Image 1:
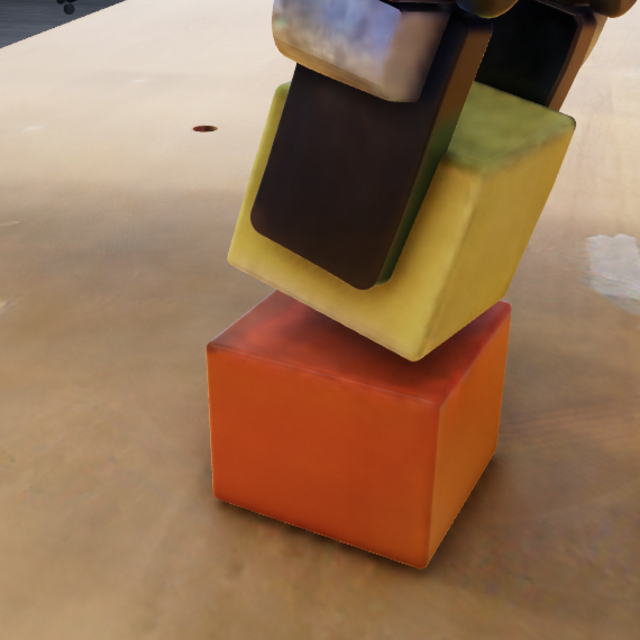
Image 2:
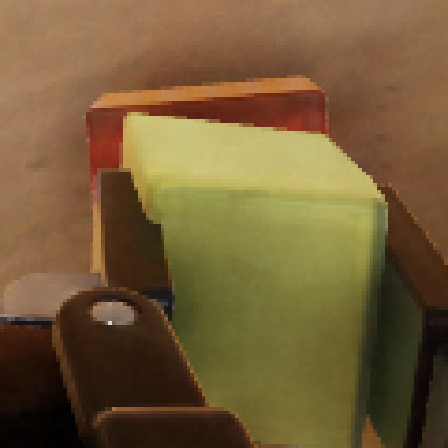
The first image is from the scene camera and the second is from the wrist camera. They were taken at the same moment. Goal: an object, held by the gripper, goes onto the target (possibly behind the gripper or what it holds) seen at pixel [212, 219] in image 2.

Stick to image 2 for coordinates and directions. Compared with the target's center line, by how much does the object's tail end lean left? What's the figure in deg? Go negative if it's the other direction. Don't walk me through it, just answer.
-2

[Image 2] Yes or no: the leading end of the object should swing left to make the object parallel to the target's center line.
No

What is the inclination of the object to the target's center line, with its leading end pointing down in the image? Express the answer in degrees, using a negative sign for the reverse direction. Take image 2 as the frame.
-11

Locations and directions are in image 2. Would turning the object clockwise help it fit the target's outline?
No.

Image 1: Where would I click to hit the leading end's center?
x=368, y=282

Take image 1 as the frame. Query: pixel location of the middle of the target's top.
x=364, y=321

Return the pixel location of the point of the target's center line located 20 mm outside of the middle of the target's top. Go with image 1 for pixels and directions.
x=369, y=198

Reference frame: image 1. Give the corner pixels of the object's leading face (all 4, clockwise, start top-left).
x=223, y=264, x=332, y=216, x=509, y=300, x=415, y=367

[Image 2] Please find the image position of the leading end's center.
x=217, y=227

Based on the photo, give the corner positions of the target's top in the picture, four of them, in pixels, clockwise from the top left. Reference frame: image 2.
x=79, y=108, x=325, y=87, x=349, y=332, x=103, y=346

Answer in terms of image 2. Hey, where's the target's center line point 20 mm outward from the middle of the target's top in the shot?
x=216, y=246

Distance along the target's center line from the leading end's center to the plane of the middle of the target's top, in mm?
6 mm

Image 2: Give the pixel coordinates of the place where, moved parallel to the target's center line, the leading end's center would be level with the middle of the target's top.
x=216, y=219

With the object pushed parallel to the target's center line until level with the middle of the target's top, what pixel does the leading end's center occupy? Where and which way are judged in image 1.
x=366, y=320

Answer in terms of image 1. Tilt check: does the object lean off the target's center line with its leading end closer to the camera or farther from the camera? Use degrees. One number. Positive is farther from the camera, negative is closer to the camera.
+4
